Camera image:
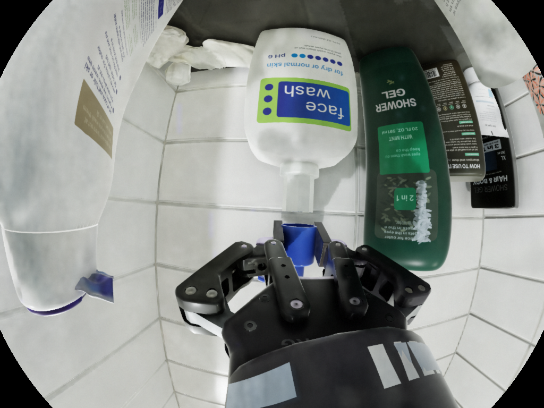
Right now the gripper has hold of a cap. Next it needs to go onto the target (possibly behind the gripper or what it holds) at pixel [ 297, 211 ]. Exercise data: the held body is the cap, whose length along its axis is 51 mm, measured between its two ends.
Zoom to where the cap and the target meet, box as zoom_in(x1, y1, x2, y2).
zoom_in(250, 190, 350, 290)
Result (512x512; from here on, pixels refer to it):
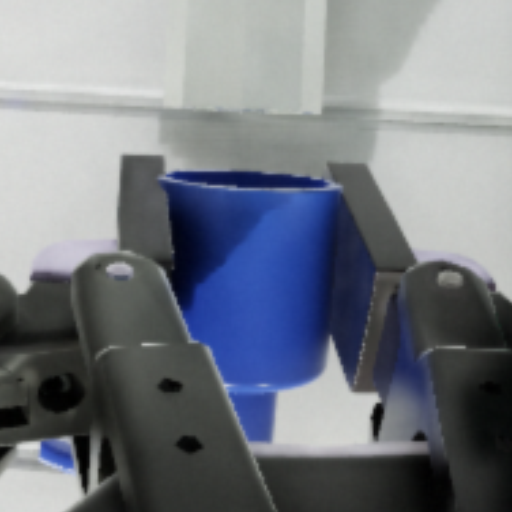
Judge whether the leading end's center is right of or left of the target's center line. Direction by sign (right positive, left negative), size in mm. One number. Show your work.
Leading end at [249, 179], target at [242, 110]
Gap along the axis ≈ 10.8 mm
Pushed straight on, it lands at [252, 111]
Its miss has a component of 10.5 px right
Scale that way ≈ 6.29 px/mm
Offset = 10.5 / 6.29 = 1.7 mm
=> 1.7
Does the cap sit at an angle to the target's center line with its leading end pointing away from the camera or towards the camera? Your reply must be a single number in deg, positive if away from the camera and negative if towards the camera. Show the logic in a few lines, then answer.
If it were straight, the cap would be seen about 92° from end-on
It's seen about 96° from end-on
Its tail end leans 96 - 92 = 4° away from the camera, so its leading end points towards the camera
=> -4
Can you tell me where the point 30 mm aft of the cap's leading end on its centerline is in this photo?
[236, 361]
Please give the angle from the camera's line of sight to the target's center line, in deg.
89°
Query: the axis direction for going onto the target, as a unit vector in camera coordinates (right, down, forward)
[0.06, -1.00, 0.06]
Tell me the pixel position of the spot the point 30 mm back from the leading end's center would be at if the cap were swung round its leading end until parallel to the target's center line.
[236, 364]
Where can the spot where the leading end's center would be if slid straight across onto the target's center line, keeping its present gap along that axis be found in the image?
[238, 178]
